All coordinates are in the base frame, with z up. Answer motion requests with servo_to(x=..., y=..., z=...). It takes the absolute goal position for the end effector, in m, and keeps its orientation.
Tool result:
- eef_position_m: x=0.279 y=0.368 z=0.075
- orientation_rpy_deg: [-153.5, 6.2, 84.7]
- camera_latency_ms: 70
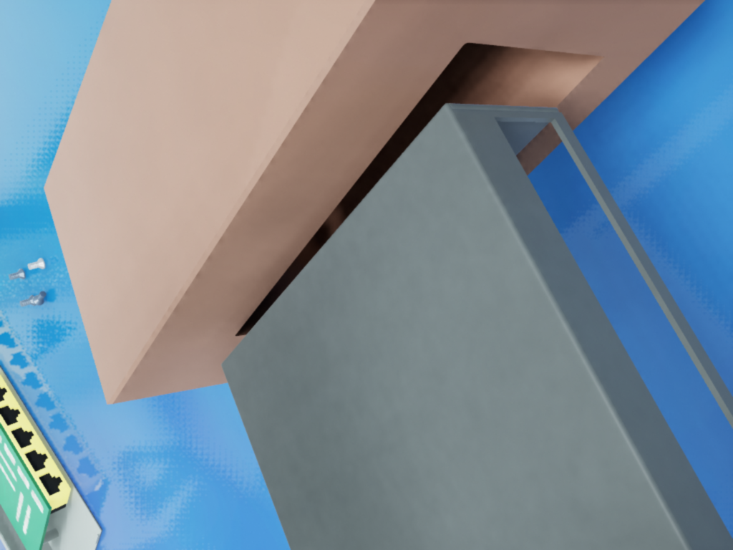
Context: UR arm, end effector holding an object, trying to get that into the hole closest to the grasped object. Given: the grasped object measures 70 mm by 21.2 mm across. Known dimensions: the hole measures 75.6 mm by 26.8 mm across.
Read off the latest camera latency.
70 ms
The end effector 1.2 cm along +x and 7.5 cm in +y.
servo_to(x=0.291, y=0.443, z=0.075)
